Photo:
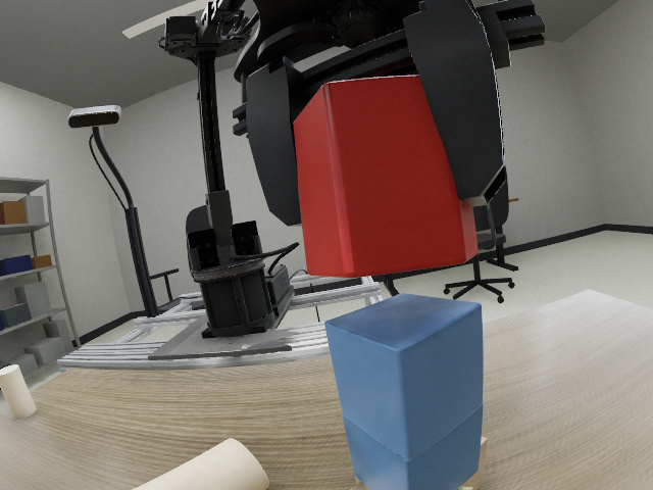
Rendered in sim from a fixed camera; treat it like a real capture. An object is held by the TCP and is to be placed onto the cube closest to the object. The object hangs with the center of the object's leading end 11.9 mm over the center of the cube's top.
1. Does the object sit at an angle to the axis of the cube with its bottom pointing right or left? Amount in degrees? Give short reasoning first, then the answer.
Bottom at (395, 265)
30 mm back along its center line: (379, 149)
If it were straight, that would be at (373, 147)
The difference has a component of 5.5 px right
At about 3.92 px/mm, that's 5.5 / 3.92 = 1.4 mm
Its top leans asin(1.4 / 30) = 3° that way, so its bottom points left
=> 3° left

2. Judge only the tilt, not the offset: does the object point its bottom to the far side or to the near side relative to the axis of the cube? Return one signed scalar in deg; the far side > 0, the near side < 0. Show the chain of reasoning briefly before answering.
If it were straight, the object would be seen about 79° from end-on
It's seen about 86° from end-on
Its top leans 86 - 79 = 7° to the far side, so its bottom points to the near side
=> -7

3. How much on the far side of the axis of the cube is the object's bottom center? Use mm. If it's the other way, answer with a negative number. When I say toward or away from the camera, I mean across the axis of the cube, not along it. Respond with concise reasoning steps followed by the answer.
Bottom at (395, 265), cube at (400, 312)
Gap along the axis ≈ 11.9 mm
Pushed straight on, it lands at (401, 310)
Its miss has a component of 2.4 px to the far side
Scale that way ≈ 1.27 px/mm
Offset = 2.4 / 1.27 = 1.9 mm
=> 1.9
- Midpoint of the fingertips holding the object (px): (390, 214)
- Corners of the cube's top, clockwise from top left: (321, 320), (402, 290), (483, 301), (398, 350)
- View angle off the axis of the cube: 71°
